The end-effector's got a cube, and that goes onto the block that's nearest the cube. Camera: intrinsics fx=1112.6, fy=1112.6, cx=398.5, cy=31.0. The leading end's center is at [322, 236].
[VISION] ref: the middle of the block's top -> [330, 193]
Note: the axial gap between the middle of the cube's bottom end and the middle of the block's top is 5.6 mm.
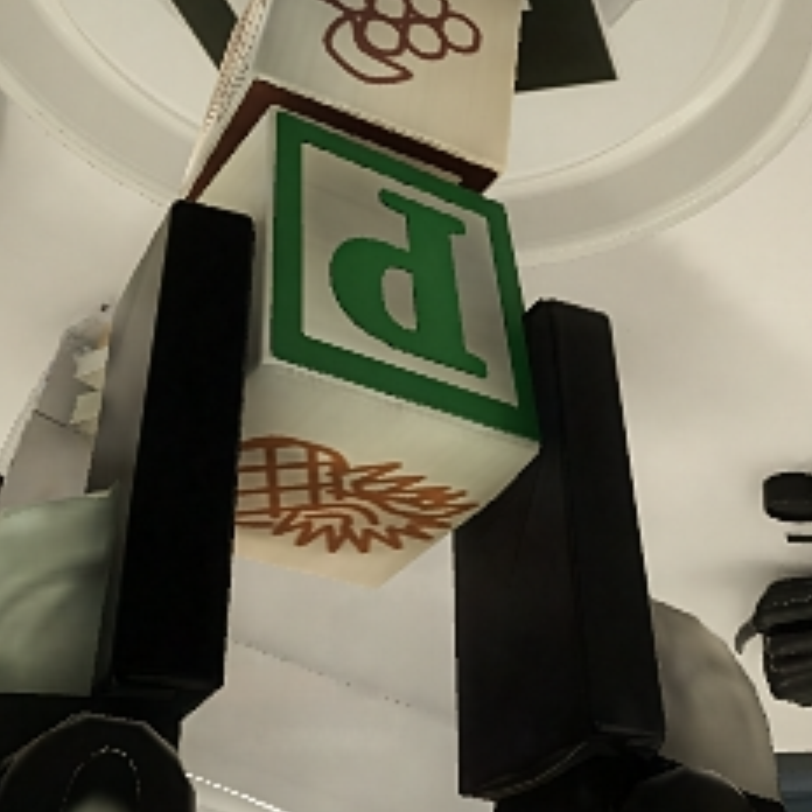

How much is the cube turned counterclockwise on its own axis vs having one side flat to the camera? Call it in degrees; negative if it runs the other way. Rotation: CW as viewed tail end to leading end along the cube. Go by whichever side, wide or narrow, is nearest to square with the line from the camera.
-32
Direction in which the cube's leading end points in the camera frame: [-0.07, -0.63, 0.77]
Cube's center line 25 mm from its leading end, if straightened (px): [273, 461]
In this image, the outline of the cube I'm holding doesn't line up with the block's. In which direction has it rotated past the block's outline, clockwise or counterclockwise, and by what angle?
Clockwise, 9°.
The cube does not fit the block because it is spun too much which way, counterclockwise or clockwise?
clockwise
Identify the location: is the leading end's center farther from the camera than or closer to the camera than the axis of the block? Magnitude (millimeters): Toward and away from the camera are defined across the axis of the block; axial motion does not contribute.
Farther, 0.3 mm
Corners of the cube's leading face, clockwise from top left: [272, 101], [509, 202], [363, 346], [139, 270]
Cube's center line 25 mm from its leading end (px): [326, 445]
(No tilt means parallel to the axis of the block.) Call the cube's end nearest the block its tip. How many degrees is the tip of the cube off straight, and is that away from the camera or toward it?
10°, away from the camera
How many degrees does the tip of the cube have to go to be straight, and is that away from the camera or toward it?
10°, toward the camera
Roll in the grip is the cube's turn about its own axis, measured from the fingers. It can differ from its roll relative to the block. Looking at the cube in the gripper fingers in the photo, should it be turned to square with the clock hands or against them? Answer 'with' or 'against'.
against
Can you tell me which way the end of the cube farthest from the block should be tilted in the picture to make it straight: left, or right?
Left
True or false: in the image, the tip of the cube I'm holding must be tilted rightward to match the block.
True
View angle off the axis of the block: 56 degrees
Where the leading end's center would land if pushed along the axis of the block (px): [331, 194]
